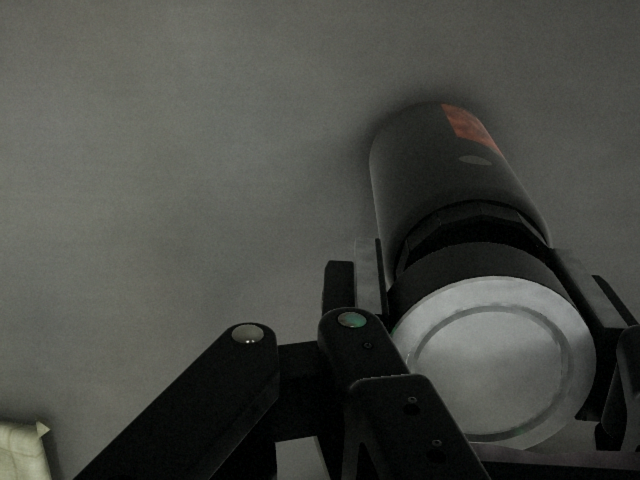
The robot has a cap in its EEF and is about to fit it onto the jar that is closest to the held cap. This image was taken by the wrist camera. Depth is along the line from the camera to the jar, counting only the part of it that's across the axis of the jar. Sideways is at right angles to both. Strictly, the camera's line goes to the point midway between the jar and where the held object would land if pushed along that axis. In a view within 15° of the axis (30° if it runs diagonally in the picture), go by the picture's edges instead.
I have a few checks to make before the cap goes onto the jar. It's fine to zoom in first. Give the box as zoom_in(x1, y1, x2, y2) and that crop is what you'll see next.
zoom_in(260, 70, 640, 450)
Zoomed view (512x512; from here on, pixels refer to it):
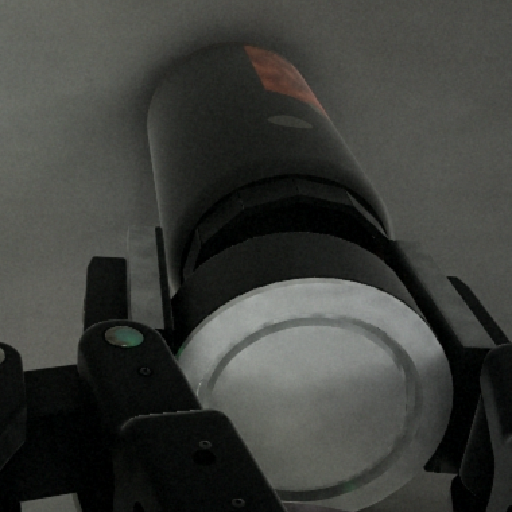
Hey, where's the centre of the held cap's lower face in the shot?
(285, 348)
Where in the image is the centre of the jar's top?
(291, 289)
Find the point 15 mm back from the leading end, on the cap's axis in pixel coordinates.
(304, 403)
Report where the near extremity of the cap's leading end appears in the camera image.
(247, 238)
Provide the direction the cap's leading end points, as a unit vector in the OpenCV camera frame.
[0.03, -0.41, 0.91]
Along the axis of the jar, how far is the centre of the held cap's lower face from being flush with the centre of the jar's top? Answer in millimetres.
13 mm
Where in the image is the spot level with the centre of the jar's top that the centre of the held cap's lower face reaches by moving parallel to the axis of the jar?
(272, 305)
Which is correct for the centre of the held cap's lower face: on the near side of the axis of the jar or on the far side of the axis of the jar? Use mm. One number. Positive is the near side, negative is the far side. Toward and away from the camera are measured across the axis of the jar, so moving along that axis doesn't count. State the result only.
-2
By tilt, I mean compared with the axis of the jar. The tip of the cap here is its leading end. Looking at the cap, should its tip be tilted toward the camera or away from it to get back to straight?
toward
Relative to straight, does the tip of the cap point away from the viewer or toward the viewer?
away
